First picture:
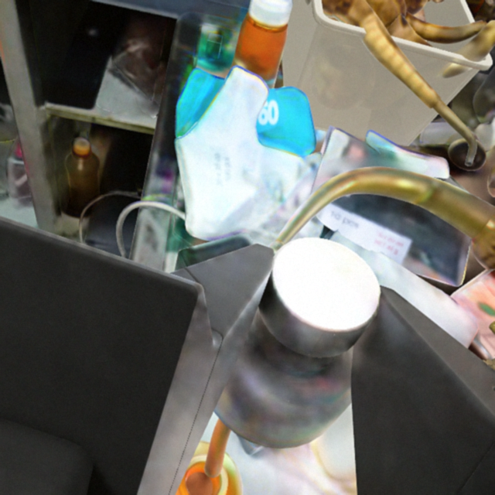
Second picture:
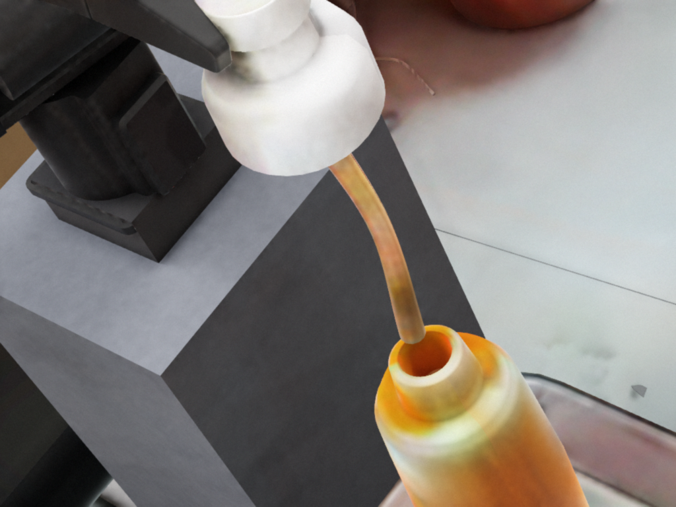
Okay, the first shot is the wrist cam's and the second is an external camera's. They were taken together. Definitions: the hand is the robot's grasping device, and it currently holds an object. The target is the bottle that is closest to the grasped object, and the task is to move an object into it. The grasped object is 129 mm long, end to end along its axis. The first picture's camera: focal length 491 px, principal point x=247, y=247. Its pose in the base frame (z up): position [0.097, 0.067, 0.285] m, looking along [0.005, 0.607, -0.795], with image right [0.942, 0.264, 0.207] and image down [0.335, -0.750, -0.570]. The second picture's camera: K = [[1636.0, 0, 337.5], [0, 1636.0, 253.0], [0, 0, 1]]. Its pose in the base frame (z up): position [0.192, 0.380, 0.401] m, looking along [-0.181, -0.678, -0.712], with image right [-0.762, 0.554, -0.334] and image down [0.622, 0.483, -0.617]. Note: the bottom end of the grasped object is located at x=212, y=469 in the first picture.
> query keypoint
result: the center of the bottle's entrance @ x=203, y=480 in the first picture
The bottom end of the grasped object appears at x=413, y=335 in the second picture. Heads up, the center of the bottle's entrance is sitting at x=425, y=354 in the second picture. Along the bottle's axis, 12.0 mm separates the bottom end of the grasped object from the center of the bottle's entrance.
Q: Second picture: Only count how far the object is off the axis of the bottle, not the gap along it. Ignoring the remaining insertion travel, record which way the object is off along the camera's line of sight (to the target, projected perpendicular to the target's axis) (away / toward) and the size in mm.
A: Toward, 2.6 mm
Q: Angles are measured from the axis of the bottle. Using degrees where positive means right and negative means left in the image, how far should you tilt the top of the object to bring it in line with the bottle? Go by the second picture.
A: -2°
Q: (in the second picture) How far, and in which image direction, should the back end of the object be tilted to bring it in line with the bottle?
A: 2° to the left
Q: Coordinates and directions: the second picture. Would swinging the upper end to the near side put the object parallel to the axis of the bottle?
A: No
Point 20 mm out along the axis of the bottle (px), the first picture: x=210, y=470
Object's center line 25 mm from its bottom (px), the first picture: x=223, y=448
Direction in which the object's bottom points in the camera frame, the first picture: [-0.22, 0.63, 0.75]
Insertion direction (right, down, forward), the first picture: [-0.21, 0.57, 0.79]
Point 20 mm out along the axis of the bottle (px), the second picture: x=401, y=309
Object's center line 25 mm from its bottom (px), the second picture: x=388, y=279
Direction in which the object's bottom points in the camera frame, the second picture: [0.28, 0.59, 0.76]
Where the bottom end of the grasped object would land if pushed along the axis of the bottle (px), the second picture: x=427, y=361
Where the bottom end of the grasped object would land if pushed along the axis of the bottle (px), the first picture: x=207, y=475
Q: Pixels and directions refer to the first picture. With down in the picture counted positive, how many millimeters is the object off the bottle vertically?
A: -2.0 mm
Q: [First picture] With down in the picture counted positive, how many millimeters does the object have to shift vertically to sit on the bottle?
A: 2.0 mm
